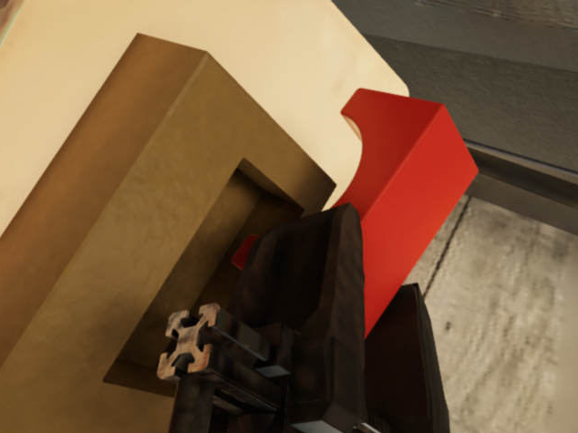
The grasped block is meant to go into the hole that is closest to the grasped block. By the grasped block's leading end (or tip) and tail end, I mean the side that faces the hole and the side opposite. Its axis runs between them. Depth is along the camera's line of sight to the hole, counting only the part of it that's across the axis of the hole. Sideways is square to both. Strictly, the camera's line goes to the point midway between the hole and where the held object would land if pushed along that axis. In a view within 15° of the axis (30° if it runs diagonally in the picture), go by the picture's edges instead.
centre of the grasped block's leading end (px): (320, 198)
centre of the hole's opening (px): (213, 286)
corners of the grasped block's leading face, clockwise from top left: (357, 85), (398, 146), (286, 303), (228, 260)
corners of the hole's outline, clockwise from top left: (243, 156), (305, 209), (188, 401), (101, 381)
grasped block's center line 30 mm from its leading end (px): (399, 233)
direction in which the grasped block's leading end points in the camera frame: [-0.61, -0.32, 0.72]
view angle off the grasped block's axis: 46 degrees
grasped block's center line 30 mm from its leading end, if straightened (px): (406, 237)
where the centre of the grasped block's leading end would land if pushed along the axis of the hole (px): (310, 193)

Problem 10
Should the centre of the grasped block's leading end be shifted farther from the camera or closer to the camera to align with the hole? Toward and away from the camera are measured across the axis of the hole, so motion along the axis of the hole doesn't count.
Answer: closer

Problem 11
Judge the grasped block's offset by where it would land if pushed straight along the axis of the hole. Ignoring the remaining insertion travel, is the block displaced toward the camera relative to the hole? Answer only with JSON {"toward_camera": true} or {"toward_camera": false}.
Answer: {"toward_camera": false}

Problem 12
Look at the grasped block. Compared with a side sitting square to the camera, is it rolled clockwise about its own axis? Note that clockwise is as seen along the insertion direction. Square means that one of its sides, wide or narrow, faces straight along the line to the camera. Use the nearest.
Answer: yes

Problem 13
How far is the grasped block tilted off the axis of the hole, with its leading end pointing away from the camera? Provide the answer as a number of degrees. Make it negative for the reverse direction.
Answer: 7

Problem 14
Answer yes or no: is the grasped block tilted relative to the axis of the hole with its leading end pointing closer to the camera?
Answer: no

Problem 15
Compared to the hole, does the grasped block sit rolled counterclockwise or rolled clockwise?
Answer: clockwise

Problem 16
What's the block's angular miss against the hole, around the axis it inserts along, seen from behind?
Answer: 5 degrees clockwise
